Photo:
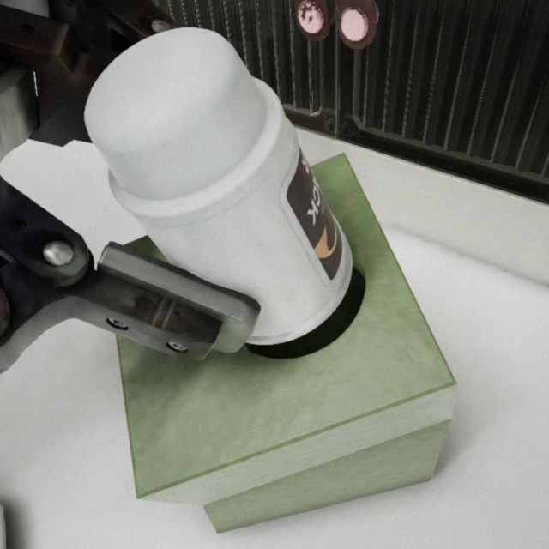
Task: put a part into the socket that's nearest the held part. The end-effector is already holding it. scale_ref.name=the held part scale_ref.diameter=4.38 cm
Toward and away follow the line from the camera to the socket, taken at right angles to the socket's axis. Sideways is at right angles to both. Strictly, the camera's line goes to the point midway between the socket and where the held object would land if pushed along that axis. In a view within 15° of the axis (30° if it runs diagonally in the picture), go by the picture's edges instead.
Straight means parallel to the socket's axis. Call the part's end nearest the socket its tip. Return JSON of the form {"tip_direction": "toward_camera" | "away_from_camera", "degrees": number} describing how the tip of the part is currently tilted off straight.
{"tip_direction": "toward_camera", "degrees": 6}

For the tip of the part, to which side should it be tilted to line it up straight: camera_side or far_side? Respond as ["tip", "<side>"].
["tip", "far_side"]

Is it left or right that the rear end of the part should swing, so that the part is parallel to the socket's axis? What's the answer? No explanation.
Right

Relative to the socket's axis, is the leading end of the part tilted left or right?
Right

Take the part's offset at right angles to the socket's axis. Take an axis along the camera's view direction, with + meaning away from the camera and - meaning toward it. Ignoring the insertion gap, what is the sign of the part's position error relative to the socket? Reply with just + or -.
+

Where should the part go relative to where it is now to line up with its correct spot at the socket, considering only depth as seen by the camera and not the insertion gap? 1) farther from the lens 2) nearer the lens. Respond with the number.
2

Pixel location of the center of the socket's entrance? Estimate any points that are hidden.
[288, 284]

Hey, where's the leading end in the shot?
[277, 274]

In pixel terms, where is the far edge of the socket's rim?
[255, 231]

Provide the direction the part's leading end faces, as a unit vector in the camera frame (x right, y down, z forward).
[0.34, 0.50, 0.80]

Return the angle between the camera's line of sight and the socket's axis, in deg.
29°

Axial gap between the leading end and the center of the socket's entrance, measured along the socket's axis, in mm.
5.0 mm

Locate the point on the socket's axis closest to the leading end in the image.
[283, 276]

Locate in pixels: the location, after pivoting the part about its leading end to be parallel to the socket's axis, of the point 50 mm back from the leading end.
[209, 165]
